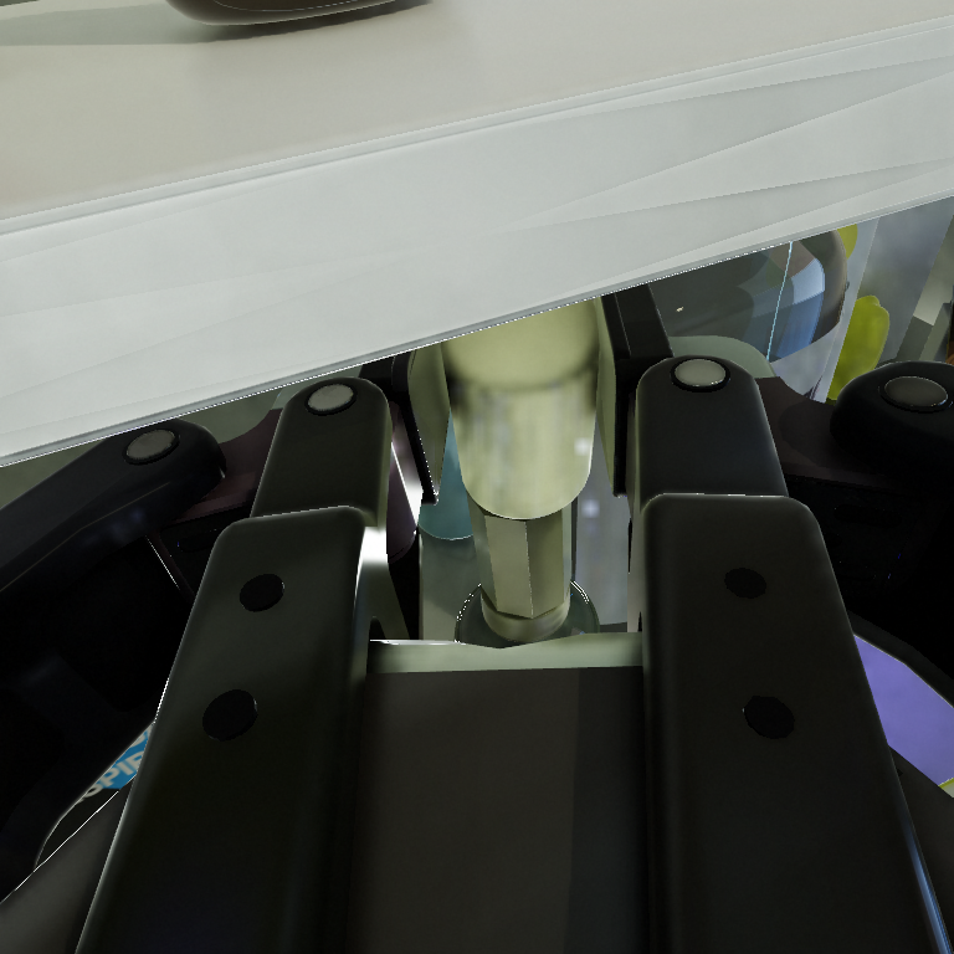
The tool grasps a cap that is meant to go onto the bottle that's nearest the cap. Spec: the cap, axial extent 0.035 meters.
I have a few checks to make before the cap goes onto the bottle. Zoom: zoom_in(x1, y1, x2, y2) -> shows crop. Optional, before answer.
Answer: zoom_in(370, 270, 740, 640)
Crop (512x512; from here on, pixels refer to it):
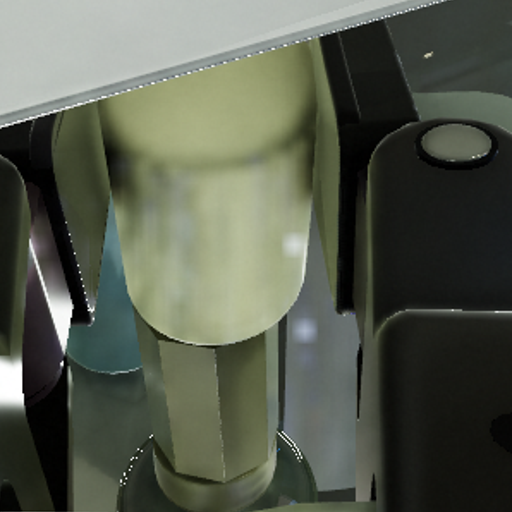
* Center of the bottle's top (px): [204, 296]
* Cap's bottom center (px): [215, 273]
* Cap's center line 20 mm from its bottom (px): [207, 175]
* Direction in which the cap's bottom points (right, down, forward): [0.11, 0.59, 0.80]
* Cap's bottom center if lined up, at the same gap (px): [202, 275]
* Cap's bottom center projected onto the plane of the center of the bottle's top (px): [216, 295]
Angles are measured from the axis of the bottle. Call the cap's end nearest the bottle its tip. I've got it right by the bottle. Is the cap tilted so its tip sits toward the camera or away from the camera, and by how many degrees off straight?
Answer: Tip away from the camera, 11°
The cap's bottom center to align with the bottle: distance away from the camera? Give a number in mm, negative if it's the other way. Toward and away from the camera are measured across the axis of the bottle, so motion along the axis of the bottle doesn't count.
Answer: 0
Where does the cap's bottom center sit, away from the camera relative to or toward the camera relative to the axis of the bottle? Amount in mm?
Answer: 0 mm
